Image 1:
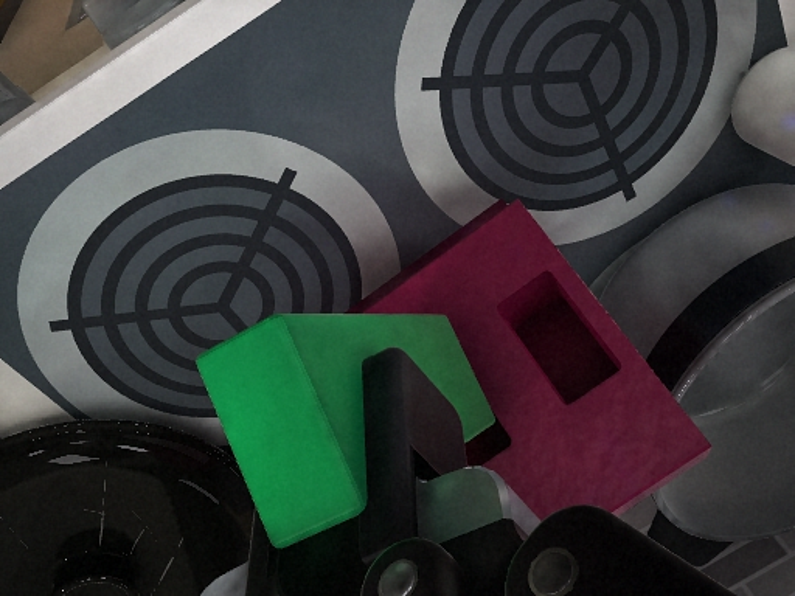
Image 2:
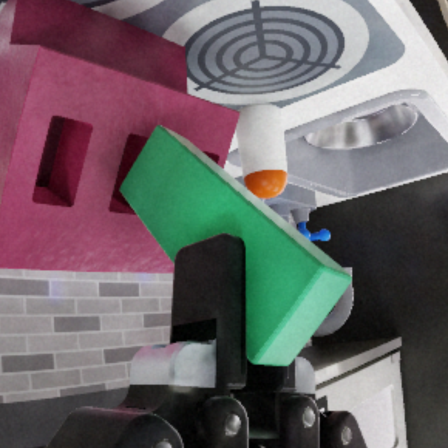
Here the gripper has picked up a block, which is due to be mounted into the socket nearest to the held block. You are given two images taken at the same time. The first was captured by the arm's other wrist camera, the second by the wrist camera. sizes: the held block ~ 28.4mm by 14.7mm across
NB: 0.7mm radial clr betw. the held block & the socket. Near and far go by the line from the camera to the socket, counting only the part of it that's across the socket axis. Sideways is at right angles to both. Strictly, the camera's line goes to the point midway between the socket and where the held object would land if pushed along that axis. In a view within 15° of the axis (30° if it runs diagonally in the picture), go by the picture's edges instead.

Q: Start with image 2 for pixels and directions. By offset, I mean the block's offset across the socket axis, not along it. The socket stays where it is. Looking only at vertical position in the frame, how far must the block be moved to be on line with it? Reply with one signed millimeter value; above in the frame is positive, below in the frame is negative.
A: -6.6 mm
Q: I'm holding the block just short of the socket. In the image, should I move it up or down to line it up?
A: down
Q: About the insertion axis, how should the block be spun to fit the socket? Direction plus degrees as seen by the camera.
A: CCW 10.6°
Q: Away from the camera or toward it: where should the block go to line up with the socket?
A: Toward it
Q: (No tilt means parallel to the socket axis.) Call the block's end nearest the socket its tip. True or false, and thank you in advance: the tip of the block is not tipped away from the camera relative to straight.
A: False
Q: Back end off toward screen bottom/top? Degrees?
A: Toward screen bottom, 12.7°
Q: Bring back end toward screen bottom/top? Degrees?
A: Toward screen top, 12.7°
